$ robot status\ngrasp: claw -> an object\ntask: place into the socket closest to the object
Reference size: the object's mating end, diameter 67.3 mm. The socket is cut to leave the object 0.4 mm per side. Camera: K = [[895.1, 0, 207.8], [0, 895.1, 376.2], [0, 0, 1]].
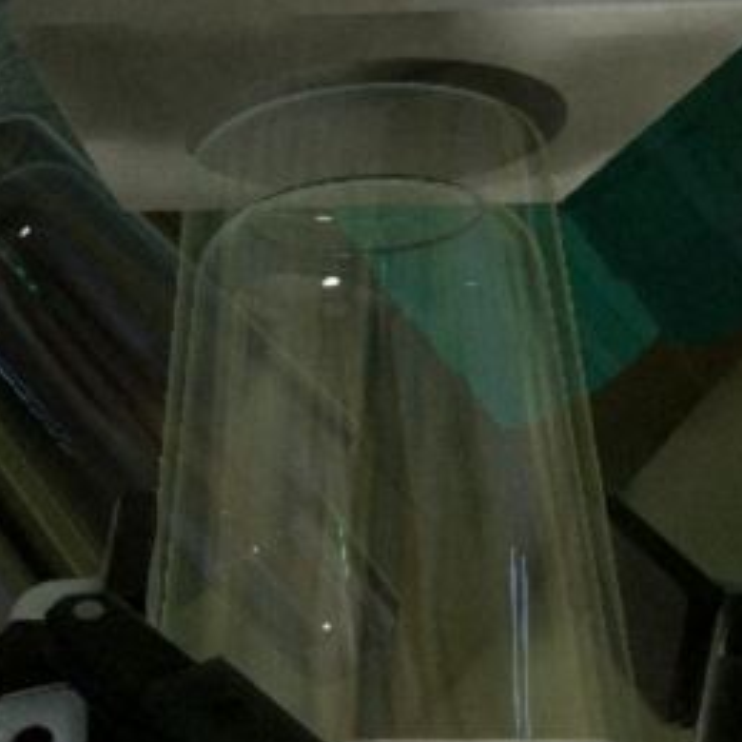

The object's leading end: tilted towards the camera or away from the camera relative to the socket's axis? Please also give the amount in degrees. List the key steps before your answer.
If it were straight, the object would be seen about 72° from end-on
It's seen about 68° from end-on
Its back end leans 72 - 68 = 4° towards the camera, so its leading end points away from the camera
Answer: away, 4 degrees
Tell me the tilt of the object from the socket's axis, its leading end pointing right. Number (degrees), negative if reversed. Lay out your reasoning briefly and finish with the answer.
Leading end at (359, 154)
50 mm back along its center line: (368, 426)
If it were straight, that would be at (364, 427)
The difference has a component of 4.2 px right
At about 5.73 px/mm, that's 4.2 / 5.73 = 0.7 mm
Its back end leans asin(0.7 / 50) = 1° that way, so its leading end points left
Answer: -1
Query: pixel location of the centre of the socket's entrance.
(368, 139)
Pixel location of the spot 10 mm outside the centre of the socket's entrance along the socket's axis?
(369, 192)
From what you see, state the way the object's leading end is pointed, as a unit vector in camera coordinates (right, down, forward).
[-0.01, -0.99, 0.15]
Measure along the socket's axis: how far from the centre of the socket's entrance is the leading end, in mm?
2.5 mm
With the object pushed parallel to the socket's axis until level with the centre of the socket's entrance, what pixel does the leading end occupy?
(359, 141)
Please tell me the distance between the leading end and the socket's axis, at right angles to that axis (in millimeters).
1.8 mm
